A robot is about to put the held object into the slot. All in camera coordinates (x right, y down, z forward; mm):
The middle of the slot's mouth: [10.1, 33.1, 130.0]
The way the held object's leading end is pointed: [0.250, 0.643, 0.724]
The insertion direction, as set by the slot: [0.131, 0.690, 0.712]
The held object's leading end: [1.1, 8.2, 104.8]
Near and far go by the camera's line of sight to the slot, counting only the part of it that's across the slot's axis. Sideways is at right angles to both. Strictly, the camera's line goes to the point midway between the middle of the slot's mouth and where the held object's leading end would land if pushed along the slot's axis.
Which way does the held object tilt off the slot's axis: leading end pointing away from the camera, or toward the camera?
Away
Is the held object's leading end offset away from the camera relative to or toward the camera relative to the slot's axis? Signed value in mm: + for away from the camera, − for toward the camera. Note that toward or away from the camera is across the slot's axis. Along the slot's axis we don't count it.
0.8
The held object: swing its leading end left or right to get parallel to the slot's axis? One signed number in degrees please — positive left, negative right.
7
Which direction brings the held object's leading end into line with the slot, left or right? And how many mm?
Right, 4.2 mm
